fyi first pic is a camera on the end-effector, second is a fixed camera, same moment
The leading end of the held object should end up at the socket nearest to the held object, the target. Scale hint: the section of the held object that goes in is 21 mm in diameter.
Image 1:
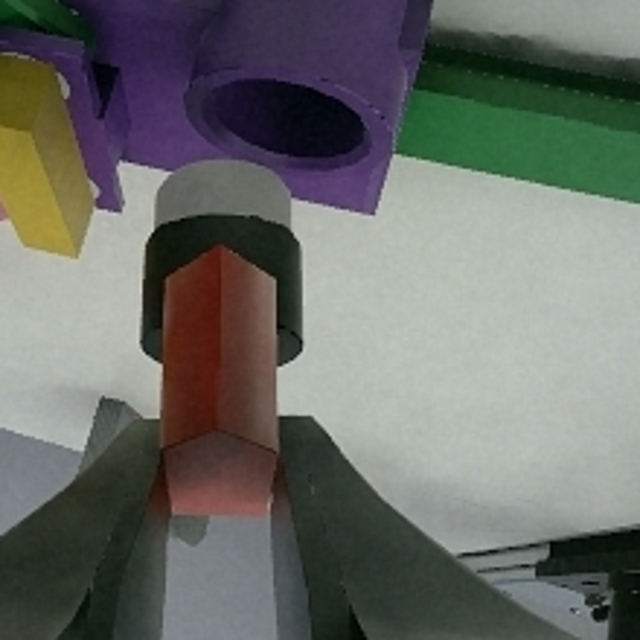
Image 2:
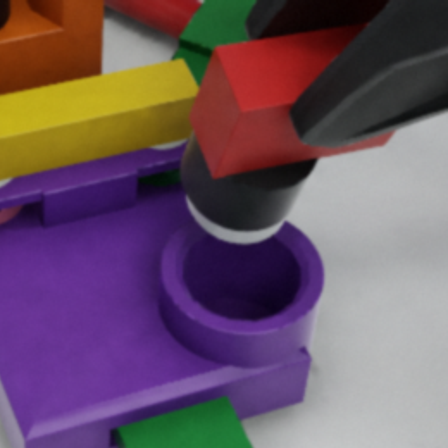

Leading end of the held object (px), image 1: (223, 188)
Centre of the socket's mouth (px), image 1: (285, 127)
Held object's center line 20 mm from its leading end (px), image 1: (221, 307)
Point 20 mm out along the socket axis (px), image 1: (256, 240)
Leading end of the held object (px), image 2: (234, 202)
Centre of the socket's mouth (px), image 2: (242, 268)
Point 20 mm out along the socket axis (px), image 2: (251, 203)
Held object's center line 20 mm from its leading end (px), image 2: (259, 150)
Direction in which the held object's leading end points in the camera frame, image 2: [-0.28, 0.44, 0.86]
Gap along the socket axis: 12.7 mm
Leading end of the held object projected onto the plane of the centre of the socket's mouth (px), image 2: (229, 244)
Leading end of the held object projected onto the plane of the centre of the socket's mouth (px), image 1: (242, 118)
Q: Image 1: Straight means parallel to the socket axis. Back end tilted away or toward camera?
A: toward
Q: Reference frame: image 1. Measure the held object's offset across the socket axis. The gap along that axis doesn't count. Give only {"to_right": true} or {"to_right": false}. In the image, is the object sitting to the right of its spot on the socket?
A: {"to_right": false}
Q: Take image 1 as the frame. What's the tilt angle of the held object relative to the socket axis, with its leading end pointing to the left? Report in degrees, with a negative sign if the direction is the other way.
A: 13
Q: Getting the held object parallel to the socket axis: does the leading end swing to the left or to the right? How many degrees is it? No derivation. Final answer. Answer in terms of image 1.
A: 13 deg right
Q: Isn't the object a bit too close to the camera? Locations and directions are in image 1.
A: No
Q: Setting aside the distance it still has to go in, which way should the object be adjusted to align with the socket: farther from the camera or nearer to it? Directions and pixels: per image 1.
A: Nearer
